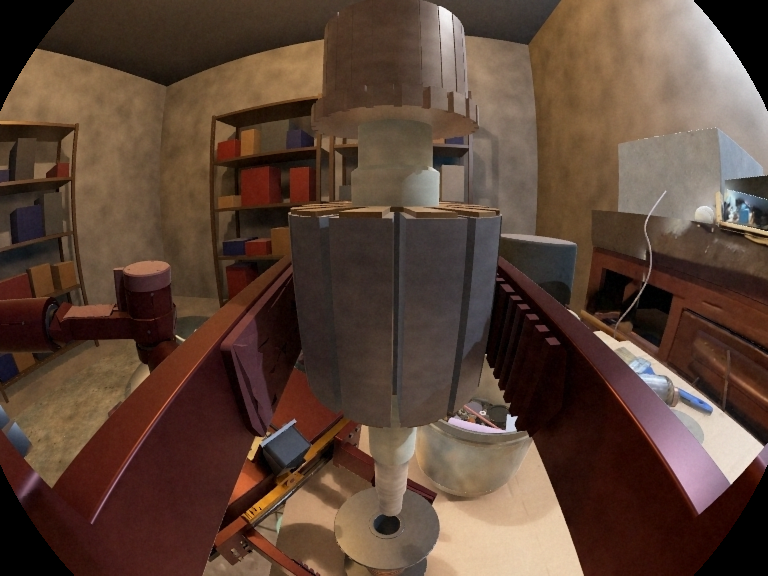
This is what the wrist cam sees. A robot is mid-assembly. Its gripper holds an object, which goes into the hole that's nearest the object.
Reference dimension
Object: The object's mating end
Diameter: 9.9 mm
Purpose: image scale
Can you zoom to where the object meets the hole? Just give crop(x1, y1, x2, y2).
crop(340, 450, 460, 570)
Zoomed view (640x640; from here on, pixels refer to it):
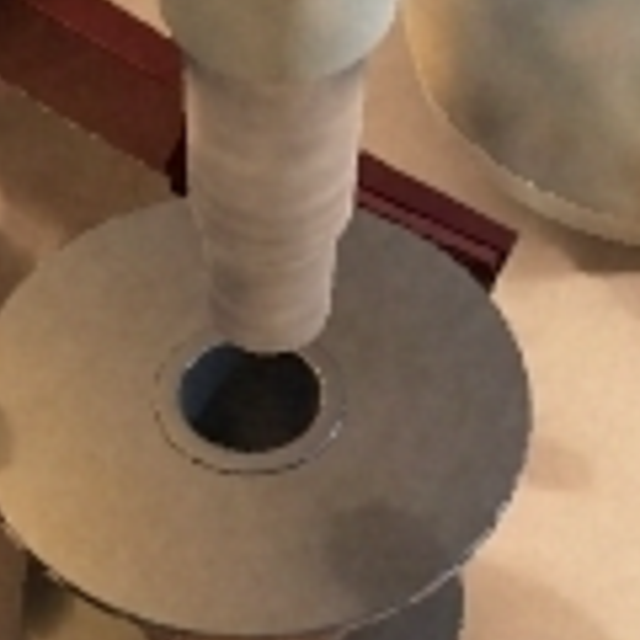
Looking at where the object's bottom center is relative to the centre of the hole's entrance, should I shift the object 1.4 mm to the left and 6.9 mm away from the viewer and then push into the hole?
No. Tilt the object's back end 3.8° away from the viewer, pivoting on its bottom. Then make that move, and slide it straight in.
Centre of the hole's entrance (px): (250, 394)
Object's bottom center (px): (268, 308)
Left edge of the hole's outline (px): (179, 392)
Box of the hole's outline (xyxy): [179, 340, 320, 451]
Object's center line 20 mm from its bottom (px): (272, 191)
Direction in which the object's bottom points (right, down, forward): [0.00, 0.94, 0.33]
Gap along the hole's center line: 29.5 mm
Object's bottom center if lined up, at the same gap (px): (254, 244)
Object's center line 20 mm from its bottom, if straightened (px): (273, 177)
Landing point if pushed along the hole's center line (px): (262, 452)
